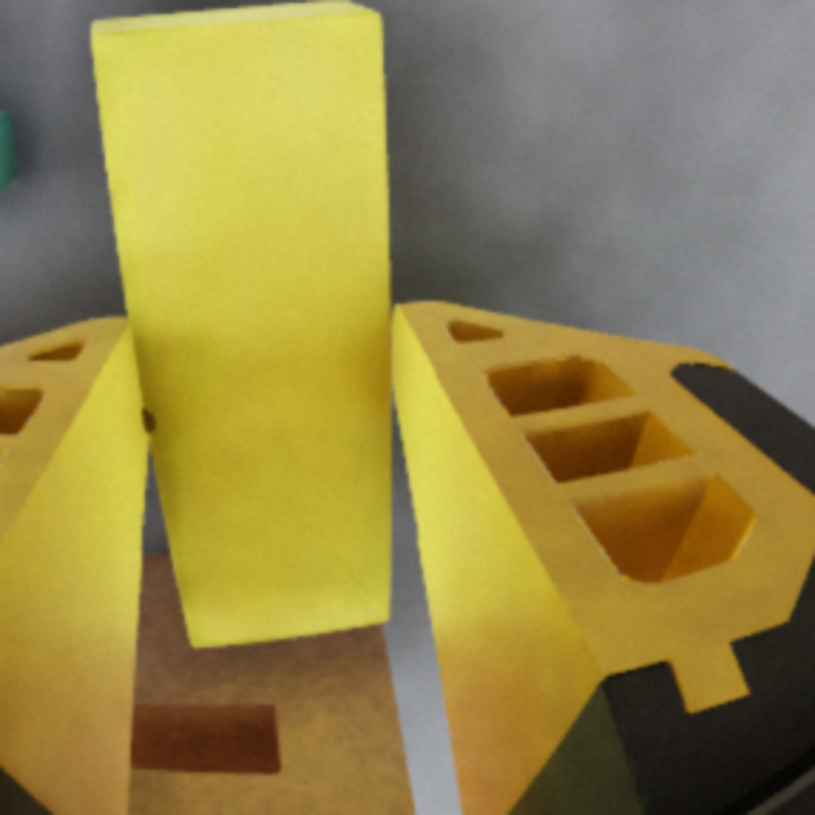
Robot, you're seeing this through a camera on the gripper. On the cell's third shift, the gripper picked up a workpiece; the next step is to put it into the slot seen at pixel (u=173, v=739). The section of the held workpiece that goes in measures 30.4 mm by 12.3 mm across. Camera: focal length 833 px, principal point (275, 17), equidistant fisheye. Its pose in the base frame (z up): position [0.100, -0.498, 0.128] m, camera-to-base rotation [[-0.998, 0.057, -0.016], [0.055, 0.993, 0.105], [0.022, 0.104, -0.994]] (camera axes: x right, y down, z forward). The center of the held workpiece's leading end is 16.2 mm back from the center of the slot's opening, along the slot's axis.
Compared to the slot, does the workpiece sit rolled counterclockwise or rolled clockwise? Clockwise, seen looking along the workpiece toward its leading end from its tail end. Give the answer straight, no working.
Counterclockwise

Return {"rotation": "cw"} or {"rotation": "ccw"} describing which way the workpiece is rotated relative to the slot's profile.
{"rotation": "ccw"}

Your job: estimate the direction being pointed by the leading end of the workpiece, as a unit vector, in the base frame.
[-0.01, 1.00, -0.06]

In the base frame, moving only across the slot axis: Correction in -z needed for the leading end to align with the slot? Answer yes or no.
No

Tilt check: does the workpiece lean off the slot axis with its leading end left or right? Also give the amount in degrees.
Right, 1°

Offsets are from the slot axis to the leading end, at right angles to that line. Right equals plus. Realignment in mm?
-19.7 mm

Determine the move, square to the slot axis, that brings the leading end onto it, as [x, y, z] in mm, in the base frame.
[18.1, 0.0, 13.3]

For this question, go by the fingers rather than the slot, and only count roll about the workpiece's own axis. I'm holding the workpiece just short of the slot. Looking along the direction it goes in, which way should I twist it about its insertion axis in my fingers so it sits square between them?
Clockwise

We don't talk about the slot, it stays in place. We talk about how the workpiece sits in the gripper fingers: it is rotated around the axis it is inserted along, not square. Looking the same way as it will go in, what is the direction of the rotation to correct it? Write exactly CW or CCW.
CW

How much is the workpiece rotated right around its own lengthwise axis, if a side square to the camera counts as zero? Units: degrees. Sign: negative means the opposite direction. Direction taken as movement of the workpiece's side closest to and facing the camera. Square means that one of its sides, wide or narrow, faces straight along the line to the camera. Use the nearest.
6

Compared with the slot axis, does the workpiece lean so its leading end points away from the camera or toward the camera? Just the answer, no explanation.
Away

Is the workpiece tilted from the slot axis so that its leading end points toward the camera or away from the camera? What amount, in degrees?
Away, 3°

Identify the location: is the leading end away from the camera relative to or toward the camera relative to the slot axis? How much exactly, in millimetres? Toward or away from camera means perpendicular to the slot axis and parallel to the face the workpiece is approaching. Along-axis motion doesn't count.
Away, 10.9 mm

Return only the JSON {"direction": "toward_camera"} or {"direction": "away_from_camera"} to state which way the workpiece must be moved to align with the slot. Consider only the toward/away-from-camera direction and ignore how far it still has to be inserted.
{"direction": "toward_camera"}

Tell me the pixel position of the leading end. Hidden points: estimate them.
(284, 615)

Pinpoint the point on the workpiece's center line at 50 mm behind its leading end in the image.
(259, 360)

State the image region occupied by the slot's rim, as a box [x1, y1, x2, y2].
[68, 701, 280, 774]

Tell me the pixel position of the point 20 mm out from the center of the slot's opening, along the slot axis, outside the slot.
(155, 665)

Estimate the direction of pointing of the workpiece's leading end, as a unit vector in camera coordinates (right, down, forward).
[0.07, 0.98, 0.16]

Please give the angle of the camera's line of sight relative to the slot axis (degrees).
35°

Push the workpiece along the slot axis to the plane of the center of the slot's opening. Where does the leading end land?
(289, 676)
